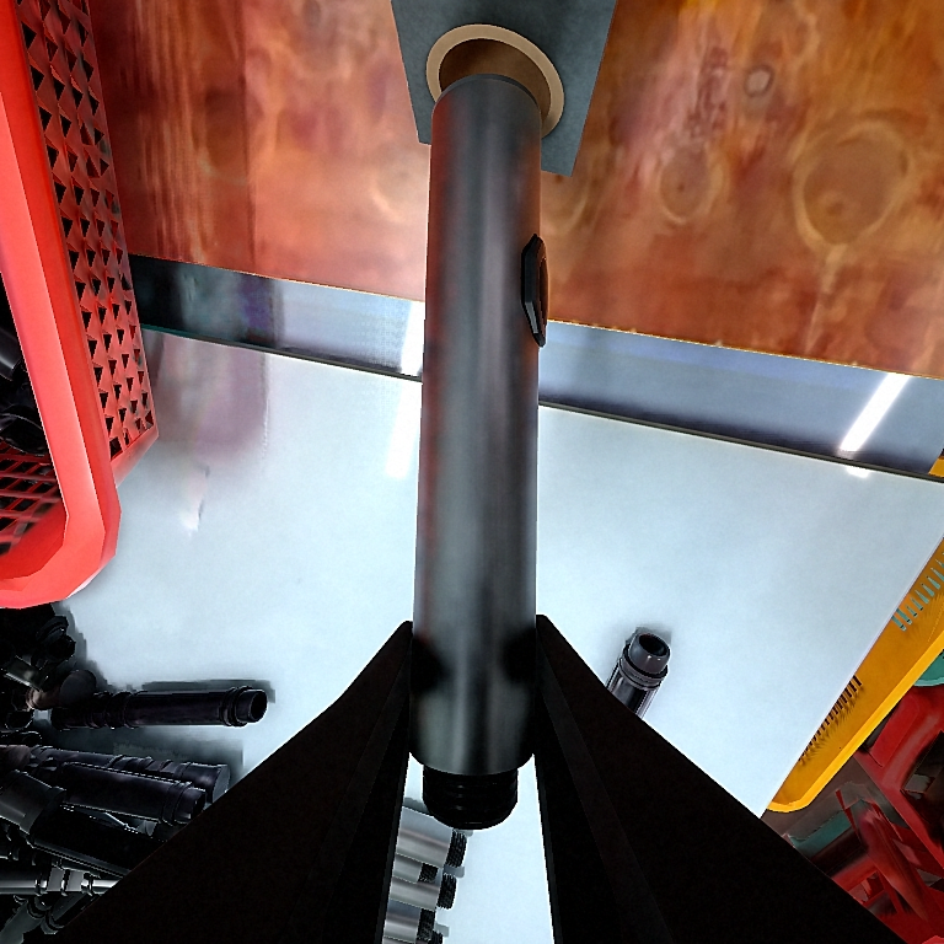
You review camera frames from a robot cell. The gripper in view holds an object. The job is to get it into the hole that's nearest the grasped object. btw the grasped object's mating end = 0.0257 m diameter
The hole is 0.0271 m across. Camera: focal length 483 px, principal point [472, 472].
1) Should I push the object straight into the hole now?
Not yet. Swing the object's rear end 12 deg left and 7 deg away from the camera, pivoting on its leading end. Then guide it straight in.
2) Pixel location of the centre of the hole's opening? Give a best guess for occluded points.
[494, 93]
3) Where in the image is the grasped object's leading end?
[486, 122]
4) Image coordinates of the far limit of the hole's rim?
[484, 132]
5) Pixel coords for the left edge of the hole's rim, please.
[438, 71]
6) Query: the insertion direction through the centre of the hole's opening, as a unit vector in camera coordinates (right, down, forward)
[0.25, -0.97, 0.03]
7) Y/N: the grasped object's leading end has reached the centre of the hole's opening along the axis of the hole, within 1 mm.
No
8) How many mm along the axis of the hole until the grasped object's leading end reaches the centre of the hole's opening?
7 mm
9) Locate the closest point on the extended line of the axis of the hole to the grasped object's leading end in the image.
[487, 121]
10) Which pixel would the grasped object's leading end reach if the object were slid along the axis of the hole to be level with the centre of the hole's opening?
[493, 94]
